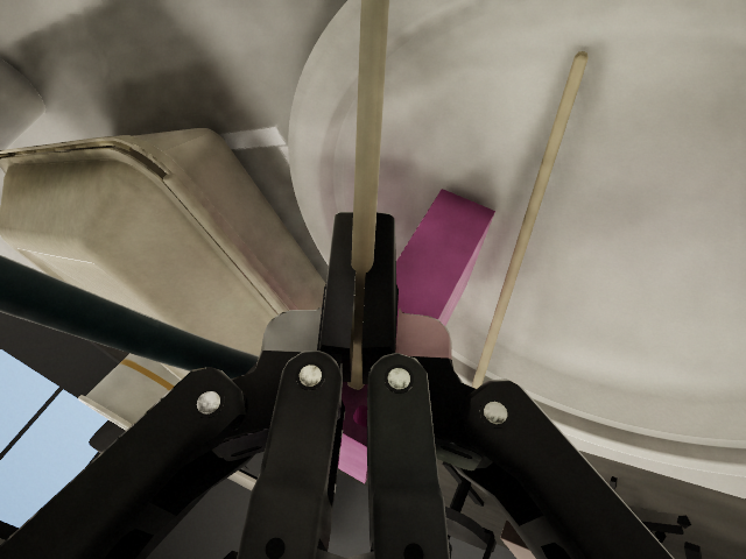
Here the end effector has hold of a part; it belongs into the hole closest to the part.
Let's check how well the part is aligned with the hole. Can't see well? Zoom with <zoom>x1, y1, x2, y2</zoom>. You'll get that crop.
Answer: <zoom>290, 290, 430, 430</zoom>
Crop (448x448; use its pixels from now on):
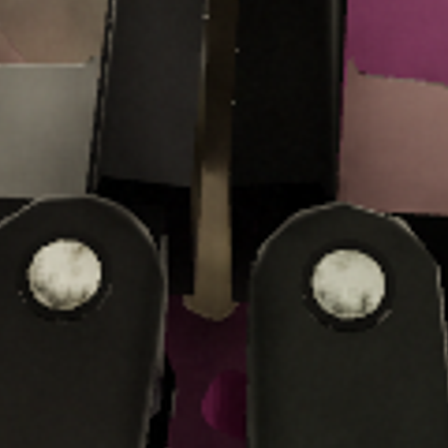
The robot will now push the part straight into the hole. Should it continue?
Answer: No. Tilt the part's rear end 20° toward the viewer, pivoting on its leading end. Move the part 2.6 mm to the right and 8.6 mm toward the viewer. Then slide it straight in.
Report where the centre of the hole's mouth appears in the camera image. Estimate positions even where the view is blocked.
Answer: [236, 403]
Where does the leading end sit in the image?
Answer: [212, 300]
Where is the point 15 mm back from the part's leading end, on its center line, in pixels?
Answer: [218, 178]
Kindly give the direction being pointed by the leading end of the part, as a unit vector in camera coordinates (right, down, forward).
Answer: [-0.05, 0.78, 0.62]
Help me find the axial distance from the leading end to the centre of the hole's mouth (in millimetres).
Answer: 1.3 mm
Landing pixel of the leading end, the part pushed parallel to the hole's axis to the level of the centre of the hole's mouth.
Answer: [212, 305]
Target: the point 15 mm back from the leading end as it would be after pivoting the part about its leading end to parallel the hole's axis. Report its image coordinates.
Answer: [214, 234]
